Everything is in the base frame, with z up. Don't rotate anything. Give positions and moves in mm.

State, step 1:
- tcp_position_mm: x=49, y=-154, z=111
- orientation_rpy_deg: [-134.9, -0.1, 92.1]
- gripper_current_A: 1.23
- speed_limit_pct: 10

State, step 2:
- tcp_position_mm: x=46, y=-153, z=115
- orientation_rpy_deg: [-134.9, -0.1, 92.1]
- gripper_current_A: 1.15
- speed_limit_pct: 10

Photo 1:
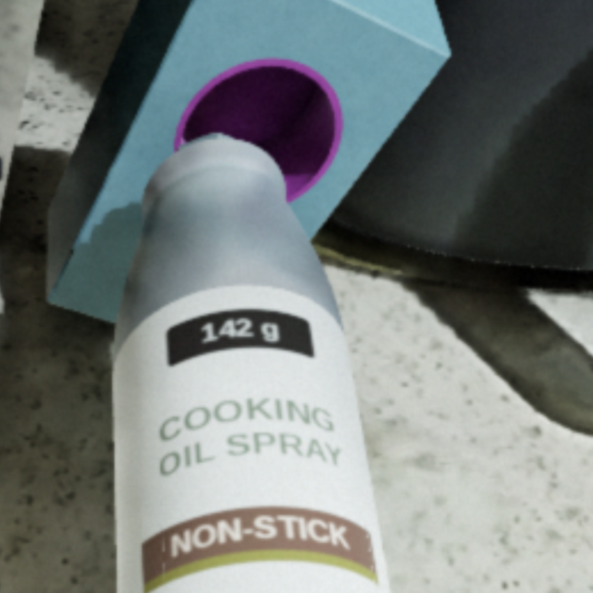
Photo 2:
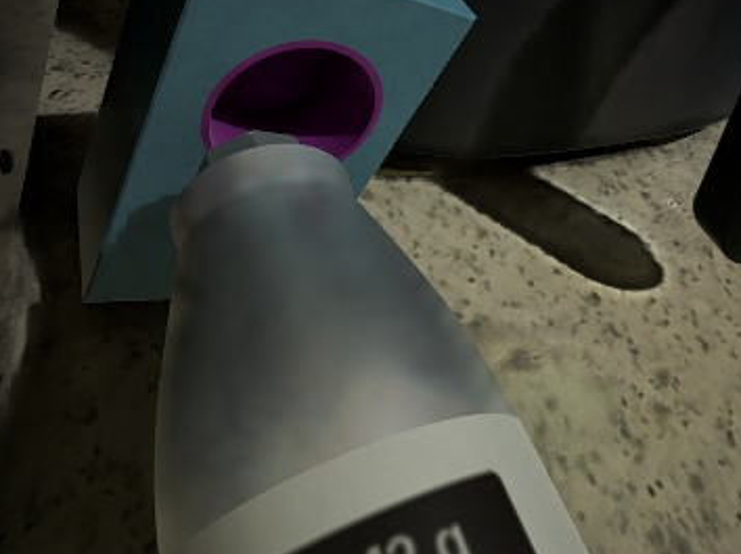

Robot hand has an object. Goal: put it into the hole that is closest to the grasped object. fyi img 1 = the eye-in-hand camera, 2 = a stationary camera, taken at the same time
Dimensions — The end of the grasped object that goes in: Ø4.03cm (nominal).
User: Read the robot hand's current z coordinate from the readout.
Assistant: 115 mm
